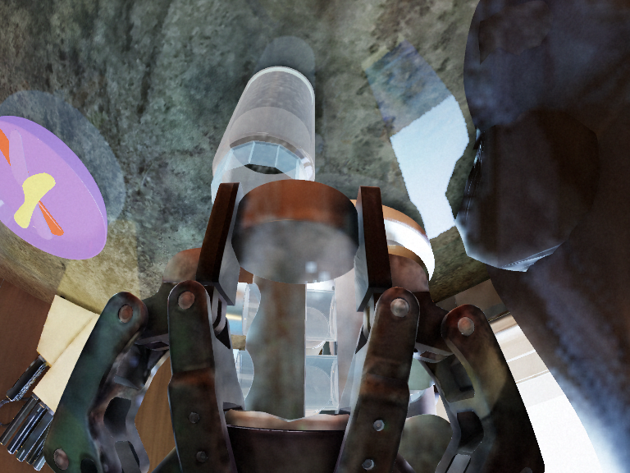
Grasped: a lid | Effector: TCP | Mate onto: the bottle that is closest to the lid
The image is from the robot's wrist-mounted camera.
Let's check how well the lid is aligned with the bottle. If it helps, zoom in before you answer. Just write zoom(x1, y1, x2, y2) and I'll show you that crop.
zoom(160, 40, 500, 380)
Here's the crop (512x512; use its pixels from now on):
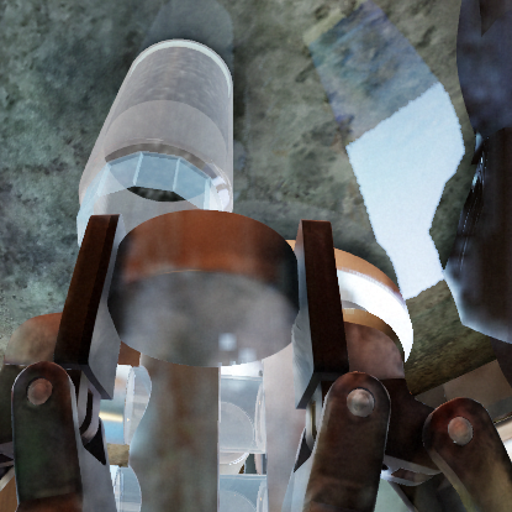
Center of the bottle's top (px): (147, 240)
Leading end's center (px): (206, 270)
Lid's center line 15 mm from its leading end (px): (202, 326)
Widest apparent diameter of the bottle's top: 146 px
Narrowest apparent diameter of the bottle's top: 104 px
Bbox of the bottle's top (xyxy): [76, 181, 221, 287]
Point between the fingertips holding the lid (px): (207, 239)
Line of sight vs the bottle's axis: 45°
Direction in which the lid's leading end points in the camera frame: [0.02, -0.84, 0.54]
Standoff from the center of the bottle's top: 9.0 mm
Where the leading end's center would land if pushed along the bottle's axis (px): (207, 243)
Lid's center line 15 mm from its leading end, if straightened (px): (203, 322)
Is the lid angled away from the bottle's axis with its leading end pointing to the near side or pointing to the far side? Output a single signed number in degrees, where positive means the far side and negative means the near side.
-6
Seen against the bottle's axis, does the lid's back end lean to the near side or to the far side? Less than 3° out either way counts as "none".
Far side
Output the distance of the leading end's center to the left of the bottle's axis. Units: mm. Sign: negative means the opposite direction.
-14.8
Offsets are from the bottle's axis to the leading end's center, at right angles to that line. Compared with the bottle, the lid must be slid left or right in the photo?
Left
